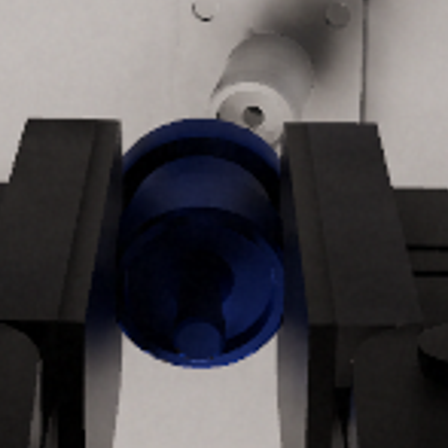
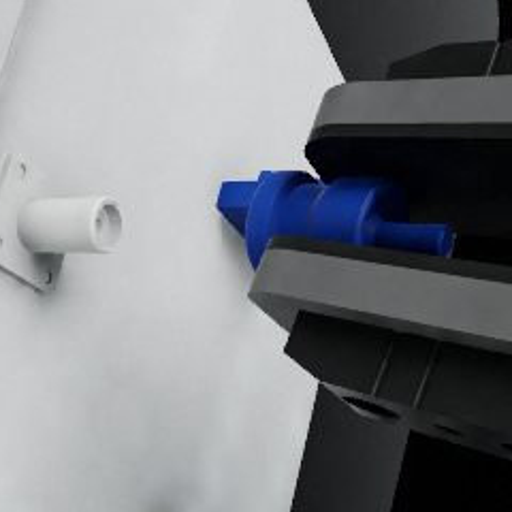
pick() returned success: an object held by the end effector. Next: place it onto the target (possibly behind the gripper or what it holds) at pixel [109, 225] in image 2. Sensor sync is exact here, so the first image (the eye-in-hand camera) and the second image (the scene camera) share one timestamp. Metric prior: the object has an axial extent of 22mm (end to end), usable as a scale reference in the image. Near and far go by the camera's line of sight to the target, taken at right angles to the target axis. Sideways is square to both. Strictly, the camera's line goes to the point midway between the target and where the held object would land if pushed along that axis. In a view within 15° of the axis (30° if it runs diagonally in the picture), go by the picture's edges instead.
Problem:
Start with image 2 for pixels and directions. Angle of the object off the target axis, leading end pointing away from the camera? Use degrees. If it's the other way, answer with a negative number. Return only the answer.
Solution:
9
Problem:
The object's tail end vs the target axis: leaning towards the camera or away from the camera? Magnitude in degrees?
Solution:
Towards, 9°
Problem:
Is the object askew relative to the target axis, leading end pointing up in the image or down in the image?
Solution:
Up
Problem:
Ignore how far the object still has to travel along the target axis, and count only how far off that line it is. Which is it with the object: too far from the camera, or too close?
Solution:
Too far from the camera, 2 mm.
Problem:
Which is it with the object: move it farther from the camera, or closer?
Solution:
Move it closer to the camera, 2 mm.
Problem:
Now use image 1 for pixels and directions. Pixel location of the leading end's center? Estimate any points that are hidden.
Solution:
[201, 199]
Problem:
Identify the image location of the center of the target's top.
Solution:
[250, 124]
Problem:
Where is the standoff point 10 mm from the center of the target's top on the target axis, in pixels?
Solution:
[235, 160]
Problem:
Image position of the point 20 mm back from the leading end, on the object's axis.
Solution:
[199, 329]
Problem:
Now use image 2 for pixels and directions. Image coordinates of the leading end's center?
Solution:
[276, 226]
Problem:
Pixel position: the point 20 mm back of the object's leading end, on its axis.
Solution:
[432, 240]
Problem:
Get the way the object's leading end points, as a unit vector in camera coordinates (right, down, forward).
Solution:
[-0.68, -0.20, 0.70]
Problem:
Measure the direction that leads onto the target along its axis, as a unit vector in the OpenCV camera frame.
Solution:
[-0.79, -0.11, 0.60]
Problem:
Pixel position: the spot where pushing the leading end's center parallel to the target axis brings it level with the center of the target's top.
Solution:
[117, 227]
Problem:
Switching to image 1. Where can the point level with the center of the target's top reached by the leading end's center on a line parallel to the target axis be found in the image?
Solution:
[242, 102]
